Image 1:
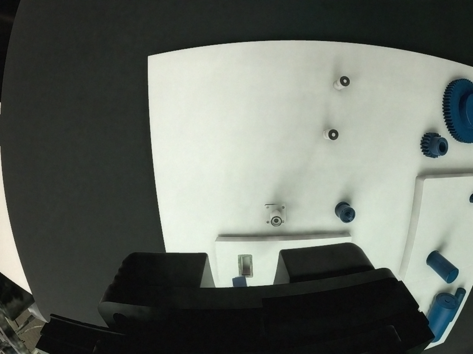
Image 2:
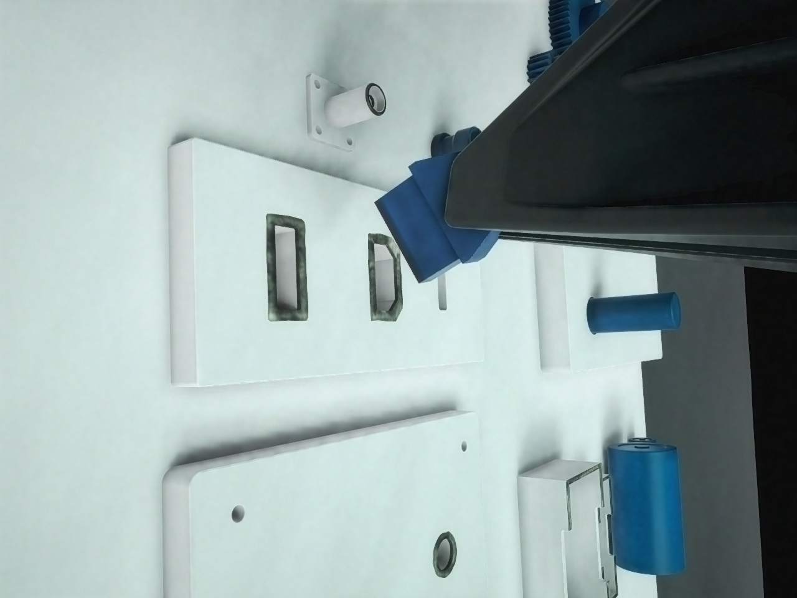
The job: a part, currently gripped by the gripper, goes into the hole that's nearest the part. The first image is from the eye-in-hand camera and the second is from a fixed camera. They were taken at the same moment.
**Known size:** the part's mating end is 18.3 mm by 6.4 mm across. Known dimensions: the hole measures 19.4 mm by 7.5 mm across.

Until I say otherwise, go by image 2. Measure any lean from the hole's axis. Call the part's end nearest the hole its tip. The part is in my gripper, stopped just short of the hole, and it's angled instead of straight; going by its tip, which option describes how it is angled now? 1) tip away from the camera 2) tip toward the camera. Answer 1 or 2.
2
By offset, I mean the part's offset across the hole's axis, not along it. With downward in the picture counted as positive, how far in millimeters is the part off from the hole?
-1.6 mm
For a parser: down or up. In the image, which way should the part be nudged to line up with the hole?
down
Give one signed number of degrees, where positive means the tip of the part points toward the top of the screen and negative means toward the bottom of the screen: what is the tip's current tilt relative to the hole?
-22.7
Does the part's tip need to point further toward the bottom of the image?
No
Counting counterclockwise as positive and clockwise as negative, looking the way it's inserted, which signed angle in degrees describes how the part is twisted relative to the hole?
10.9°
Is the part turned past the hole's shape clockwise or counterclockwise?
counterclockwise
